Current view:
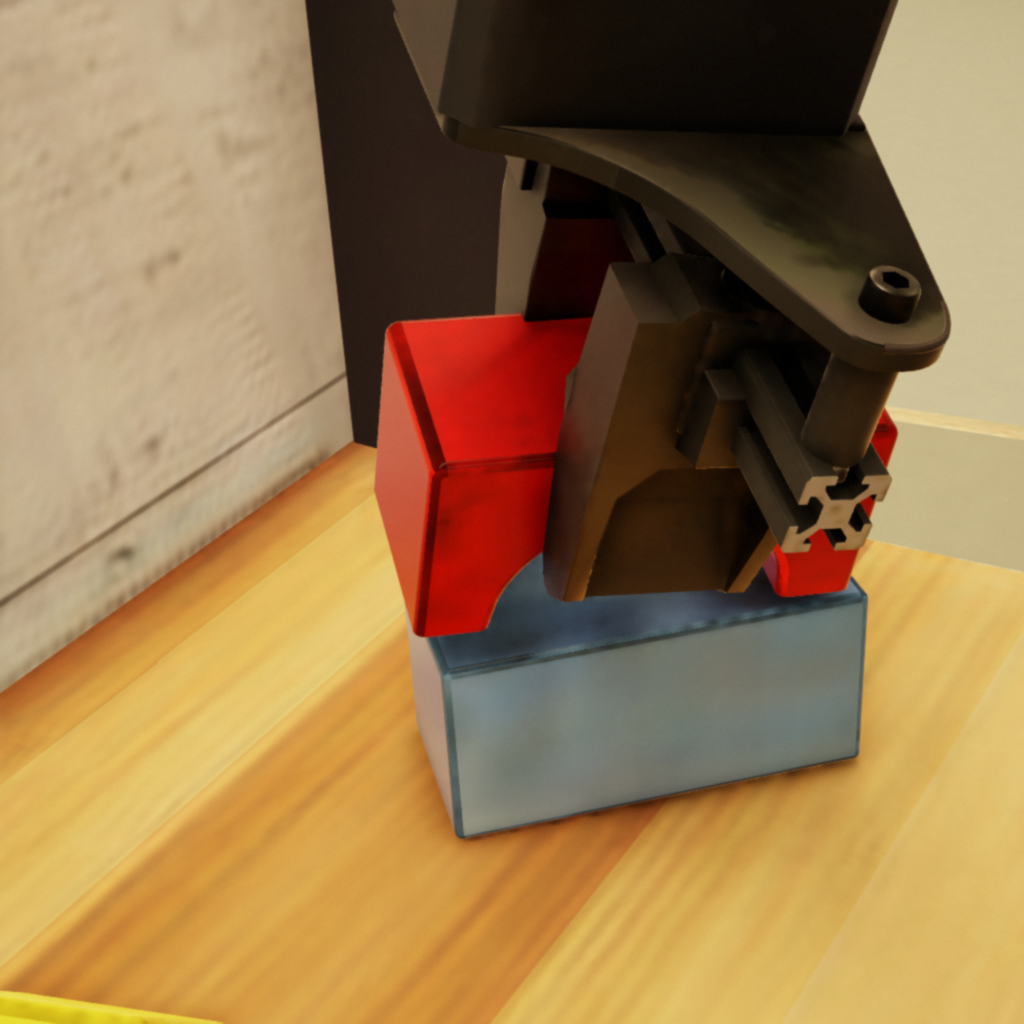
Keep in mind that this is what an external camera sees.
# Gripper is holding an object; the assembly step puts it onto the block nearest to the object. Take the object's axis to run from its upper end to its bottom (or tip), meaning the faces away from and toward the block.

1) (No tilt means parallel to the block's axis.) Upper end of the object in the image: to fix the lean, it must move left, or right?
left

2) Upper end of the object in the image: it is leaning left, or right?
right

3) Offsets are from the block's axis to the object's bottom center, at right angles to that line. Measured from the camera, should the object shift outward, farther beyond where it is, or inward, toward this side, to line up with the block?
Outward

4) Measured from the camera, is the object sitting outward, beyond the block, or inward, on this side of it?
Inward

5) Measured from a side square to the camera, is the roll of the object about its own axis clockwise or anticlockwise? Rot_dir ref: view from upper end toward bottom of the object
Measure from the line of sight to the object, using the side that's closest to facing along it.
Anticlockwise

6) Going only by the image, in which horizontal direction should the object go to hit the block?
Rightward

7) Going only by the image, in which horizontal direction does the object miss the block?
Leftward

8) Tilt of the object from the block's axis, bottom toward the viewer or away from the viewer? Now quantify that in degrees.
13° away

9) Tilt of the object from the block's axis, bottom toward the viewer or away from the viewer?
Away

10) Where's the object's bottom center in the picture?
(608, 538)

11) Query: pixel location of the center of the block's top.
(629, 579)

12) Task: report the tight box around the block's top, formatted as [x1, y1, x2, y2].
[398, 496, 873, 675]

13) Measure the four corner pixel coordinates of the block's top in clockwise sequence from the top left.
(398, 565), (793, 496), (873, 594), (440, 675)

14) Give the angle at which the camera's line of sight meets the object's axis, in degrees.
47

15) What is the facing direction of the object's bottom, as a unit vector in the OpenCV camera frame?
[-0.11, 0.72, 0.68]

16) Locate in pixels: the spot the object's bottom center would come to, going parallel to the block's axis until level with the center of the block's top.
(610, 590)
